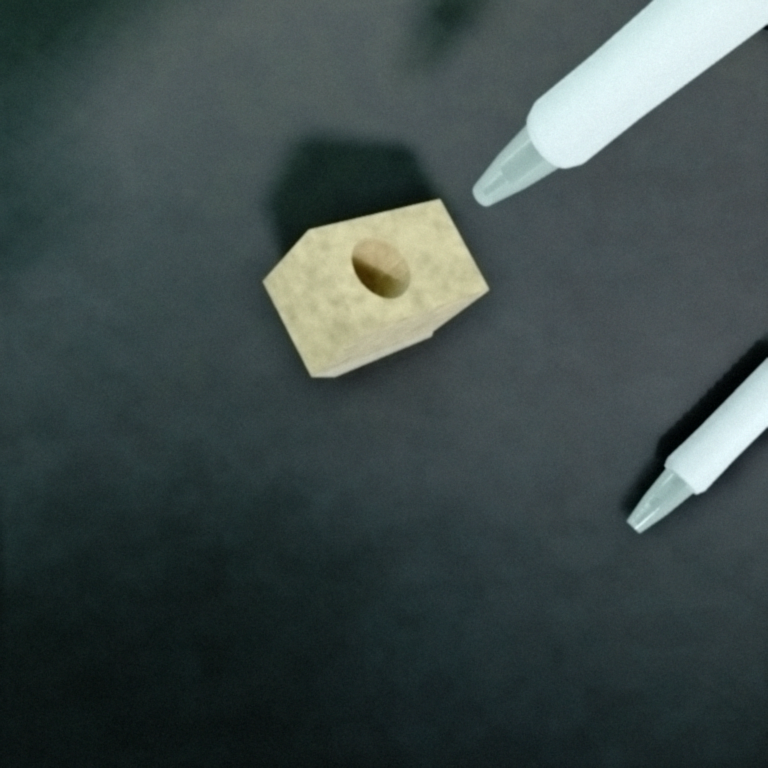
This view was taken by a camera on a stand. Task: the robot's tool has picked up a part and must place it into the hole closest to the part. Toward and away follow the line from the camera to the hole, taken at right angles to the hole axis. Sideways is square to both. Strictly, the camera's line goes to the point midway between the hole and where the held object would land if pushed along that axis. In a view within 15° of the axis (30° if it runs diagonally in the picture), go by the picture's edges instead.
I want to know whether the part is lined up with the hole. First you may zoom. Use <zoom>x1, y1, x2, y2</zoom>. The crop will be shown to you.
<zoom>260, 0, 680, 420</zoom>
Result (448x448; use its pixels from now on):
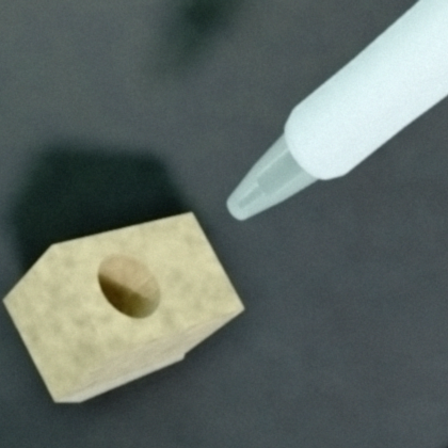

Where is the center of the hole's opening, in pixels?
(129, 285)

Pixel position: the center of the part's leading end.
(237, 208)

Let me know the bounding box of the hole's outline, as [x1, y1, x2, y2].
[97, 253, 160, 318]

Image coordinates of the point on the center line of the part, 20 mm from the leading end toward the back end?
(326, 135)

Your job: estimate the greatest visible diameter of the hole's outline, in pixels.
74

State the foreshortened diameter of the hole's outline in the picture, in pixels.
53

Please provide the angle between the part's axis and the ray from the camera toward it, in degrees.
52.9

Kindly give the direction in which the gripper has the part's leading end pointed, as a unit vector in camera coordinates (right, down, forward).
[-0.55, 0.35, 0.76]

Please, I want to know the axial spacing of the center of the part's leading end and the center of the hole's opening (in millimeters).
30.5

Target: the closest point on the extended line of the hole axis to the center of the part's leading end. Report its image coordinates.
(228, 195)

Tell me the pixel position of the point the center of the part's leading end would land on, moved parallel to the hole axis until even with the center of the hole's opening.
(137, 296)

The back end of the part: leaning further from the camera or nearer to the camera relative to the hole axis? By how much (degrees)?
0.3° further

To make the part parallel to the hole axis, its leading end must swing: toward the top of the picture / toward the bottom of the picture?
Down

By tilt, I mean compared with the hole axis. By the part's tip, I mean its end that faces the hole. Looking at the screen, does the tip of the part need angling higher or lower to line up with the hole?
Lower
